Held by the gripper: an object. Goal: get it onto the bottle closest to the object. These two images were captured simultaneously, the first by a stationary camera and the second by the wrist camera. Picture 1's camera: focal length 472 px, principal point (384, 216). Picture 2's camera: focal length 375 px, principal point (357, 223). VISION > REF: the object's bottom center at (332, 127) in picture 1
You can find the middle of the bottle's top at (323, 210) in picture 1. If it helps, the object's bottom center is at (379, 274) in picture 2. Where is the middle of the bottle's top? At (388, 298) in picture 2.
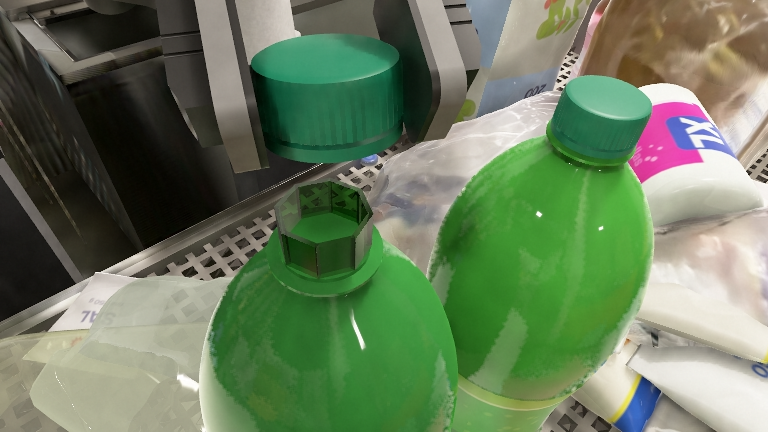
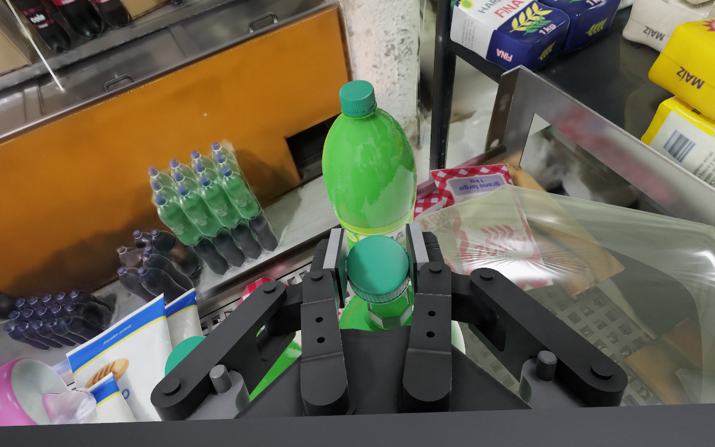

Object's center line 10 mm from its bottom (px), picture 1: (328, 83)
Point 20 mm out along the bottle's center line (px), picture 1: (320, 149)
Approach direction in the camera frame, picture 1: [-0.05, 0.70, 0.71]
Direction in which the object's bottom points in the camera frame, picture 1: [0.02, 0.80, 0.60]
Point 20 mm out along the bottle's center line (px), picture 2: (385, 282)
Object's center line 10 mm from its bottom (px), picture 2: (377, 267)
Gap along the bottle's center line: 26.6 mm
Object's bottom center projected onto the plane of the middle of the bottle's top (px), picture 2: (383, 296)
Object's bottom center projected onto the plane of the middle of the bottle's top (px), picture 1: (335, 212)
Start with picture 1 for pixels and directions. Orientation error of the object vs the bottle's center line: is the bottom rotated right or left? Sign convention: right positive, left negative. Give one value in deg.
2.9
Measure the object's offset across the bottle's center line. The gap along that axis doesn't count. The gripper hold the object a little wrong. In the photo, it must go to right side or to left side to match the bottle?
Left side
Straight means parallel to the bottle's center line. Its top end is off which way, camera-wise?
Away from the camera.
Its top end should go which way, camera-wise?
Toward the camera.
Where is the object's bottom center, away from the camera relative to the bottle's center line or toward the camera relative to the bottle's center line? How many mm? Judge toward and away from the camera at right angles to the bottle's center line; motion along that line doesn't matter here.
Toward, 1.0 mm
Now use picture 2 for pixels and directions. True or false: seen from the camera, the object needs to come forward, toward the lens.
True
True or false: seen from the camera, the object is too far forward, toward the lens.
False
